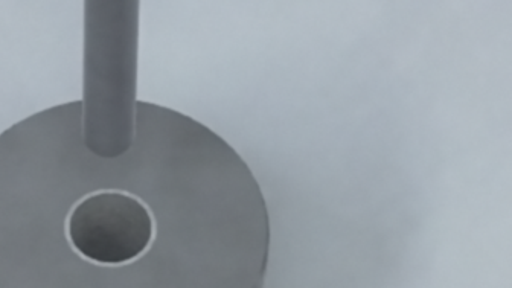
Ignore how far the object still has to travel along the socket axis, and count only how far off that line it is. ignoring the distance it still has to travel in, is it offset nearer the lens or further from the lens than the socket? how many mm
further from the lens, 1.5 mm
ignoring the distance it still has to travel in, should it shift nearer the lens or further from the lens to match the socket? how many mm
nearer the lens, 1.5 mm
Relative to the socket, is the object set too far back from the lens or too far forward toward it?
Too far back from the lens, 1.5 mm.
